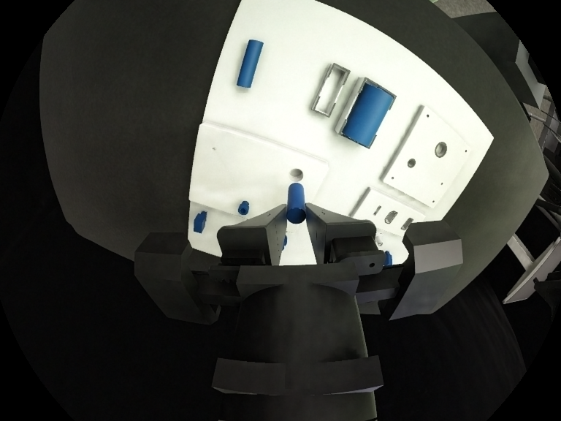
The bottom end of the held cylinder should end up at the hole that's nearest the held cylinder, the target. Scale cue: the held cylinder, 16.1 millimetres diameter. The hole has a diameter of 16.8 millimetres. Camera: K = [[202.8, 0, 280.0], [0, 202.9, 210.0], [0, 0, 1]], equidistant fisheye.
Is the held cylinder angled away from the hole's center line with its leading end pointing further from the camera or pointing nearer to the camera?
further
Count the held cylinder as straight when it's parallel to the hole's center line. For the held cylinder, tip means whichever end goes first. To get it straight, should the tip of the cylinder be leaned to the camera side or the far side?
Lean it 4° to the camera side.
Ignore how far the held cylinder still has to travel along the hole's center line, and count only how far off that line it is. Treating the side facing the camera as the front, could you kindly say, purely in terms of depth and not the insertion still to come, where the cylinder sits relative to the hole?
Behind it
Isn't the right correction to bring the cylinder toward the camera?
Yes
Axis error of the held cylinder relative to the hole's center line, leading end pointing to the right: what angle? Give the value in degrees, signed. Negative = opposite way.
+1
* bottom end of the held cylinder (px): (296, 189)
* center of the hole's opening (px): (295, 175)
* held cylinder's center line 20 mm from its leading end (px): (296, 199)
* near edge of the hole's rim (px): (295, 168)
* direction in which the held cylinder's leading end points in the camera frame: [0.06, -0.53, 0.85]
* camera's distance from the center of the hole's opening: 22.8 cm
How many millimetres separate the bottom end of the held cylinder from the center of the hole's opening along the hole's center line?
Unclear from this far: about 16 to 40 mm. A closer look would help.
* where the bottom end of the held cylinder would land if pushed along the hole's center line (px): (295, 178)
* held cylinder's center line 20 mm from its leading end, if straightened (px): (296, 200)
